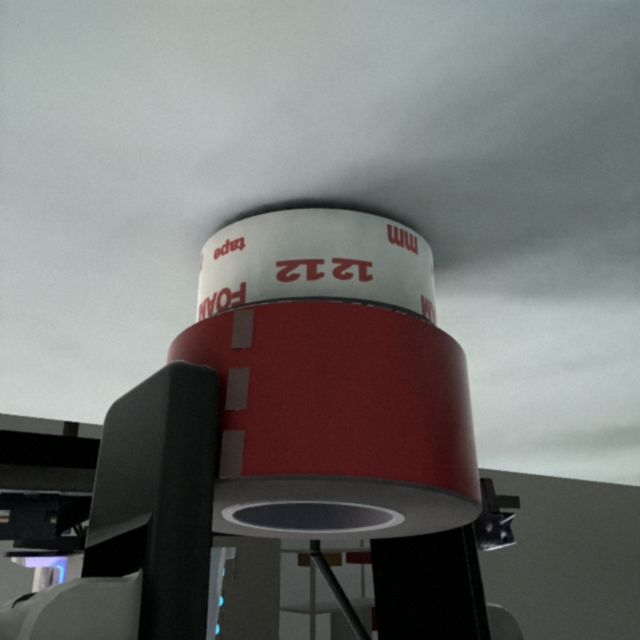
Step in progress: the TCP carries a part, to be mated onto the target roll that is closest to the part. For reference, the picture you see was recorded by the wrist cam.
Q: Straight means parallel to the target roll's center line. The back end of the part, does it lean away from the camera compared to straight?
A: No
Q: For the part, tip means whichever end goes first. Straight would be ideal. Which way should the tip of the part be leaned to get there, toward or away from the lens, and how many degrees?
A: Toward the lens, 8°
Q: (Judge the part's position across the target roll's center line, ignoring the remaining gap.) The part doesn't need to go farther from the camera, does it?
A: Yes, it does.
